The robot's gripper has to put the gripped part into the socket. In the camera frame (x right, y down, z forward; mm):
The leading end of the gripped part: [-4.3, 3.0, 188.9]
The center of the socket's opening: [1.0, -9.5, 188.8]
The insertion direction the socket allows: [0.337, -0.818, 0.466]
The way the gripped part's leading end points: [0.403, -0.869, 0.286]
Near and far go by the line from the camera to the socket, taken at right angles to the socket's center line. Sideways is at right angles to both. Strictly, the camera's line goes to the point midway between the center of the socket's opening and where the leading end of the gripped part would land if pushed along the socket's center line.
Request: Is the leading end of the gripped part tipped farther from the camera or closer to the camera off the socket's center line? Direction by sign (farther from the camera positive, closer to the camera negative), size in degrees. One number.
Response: -11
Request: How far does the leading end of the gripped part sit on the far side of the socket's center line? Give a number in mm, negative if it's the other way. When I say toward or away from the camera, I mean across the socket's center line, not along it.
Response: 6.4
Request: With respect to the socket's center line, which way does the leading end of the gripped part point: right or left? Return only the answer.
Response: right
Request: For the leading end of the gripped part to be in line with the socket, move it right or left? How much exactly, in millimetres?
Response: right, 0.1 mm
